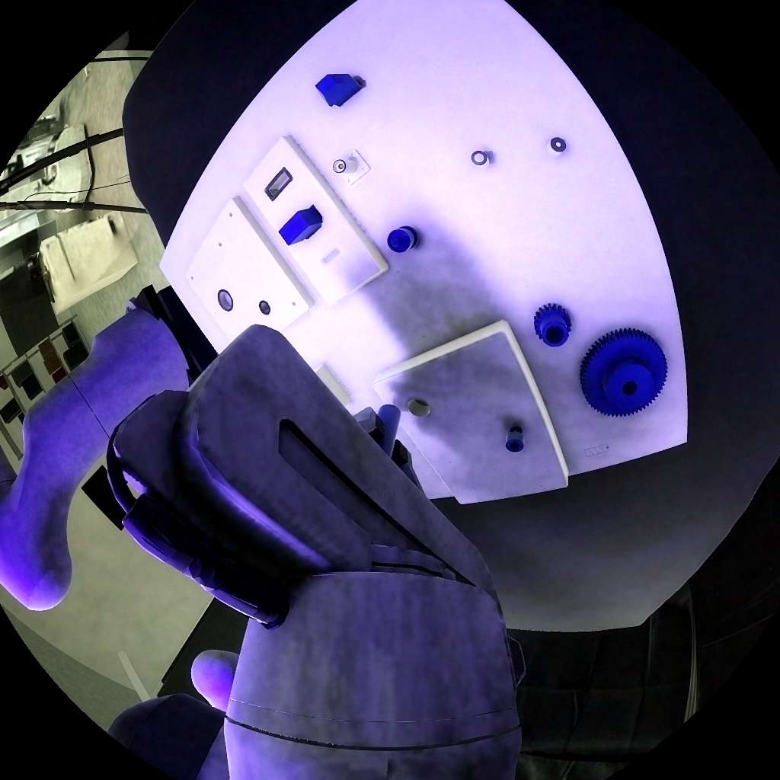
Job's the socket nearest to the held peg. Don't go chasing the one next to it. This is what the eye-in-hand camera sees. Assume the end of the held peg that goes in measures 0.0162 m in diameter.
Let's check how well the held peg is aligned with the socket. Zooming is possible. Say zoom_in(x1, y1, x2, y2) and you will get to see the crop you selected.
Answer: zoom_in(330, 350, 460, 480)
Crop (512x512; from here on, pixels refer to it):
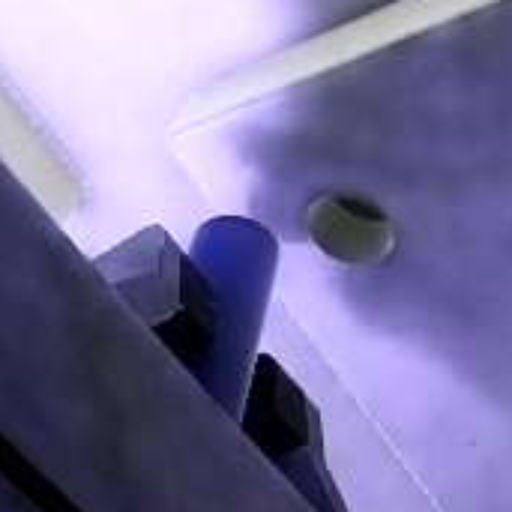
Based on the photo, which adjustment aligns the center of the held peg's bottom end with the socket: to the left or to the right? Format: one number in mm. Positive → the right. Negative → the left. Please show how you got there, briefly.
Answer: Leading end at [236, 249], socket at [349, 230]
Gap along the axis ≈ 16.7 mm
Pushed straight in, it lands at [267, 193]
Its miss has a component of 89.8 px to the left
Scale that way ≈ 5.33 px/mm
Offset = 89.8 / 5.33 = 16.8 mm
Answer: 16.8
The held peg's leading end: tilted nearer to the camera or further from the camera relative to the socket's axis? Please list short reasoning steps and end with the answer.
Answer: If it were straight, the held peg would be seen about 46° from end-on
It's seen about 40° from end-on
Its rear end leans 46 - 40 = 6° nearer to the camera, so its leading end points further from the camera
Answer: Further
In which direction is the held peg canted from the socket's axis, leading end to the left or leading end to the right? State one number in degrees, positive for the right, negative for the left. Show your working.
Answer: Leading end at [236, 249]
30 mm back along its center line: [201, 365]
If it were straight, that would be at [170, 365]
The difference has a component of 28.1 px to the right
At about 6.24 px/mm, that's 28.1 / 6.24 = 4.5 mm
Its rear end leans asin(4.5 / 30) = 9° that way, so its leading end points to the left
Answer: -9
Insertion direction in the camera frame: [0.35, -0.57, 0.74]
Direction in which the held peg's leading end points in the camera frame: [0.18, -0.56, 0.81]
